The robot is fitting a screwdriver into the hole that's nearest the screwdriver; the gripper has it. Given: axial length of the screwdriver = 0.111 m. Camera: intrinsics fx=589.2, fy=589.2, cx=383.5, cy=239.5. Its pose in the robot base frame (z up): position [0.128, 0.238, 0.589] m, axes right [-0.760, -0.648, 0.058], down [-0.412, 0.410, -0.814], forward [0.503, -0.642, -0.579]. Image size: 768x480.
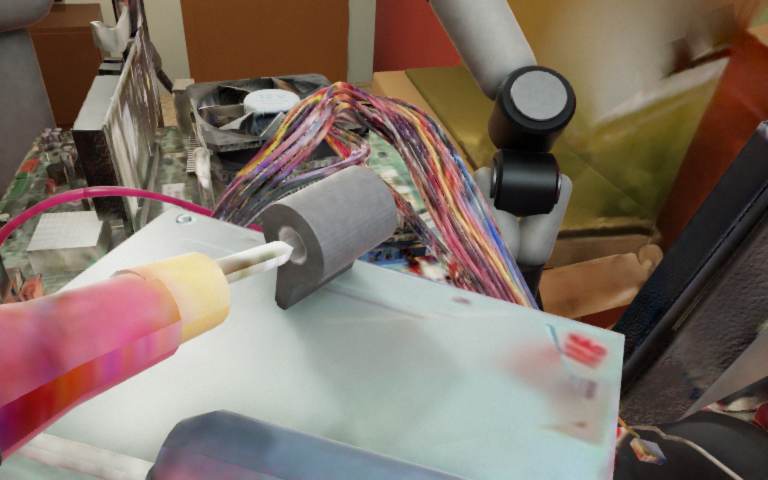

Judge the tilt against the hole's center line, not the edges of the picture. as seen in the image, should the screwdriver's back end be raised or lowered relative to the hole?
it should be lowered.

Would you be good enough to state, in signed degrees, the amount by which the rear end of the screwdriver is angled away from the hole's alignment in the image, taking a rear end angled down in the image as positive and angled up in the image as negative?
-7°

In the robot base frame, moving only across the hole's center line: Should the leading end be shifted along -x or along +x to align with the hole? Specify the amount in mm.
+x, 2.6 mm

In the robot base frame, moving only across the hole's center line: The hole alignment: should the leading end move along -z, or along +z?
-z

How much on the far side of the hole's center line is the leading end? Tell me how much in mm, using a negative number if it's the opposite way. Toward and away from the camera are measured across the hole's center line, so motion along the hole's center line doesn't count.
-3.1

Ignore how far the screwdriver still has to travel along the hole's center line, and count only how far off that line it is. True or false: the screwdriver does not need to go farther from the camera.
False

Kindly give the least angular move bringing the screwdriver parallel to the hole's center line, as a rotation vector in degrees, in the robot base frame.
[-17, 0, -8]

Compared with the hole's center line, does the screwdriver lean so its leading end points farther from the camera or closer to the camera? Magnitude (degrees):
farther, 18 degrees

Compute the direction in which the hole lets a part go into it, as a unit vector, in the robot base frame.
[0.00, -1.00, 0.00]

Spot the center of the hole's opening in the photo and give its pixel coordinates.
[292, 245]

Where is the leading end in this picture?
[293, 247]

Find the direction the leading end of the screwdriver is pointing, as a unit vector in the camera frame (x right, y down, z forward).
[0.49, -0.21, 0.84]

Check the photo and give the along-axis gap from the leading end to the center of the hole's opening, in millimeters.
1.9 mm

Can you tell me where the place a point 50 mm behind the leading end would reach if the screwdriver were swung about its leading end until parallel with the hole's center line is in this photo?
[88, 362]

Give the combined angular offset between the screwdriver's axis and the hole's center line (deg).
19 degrees
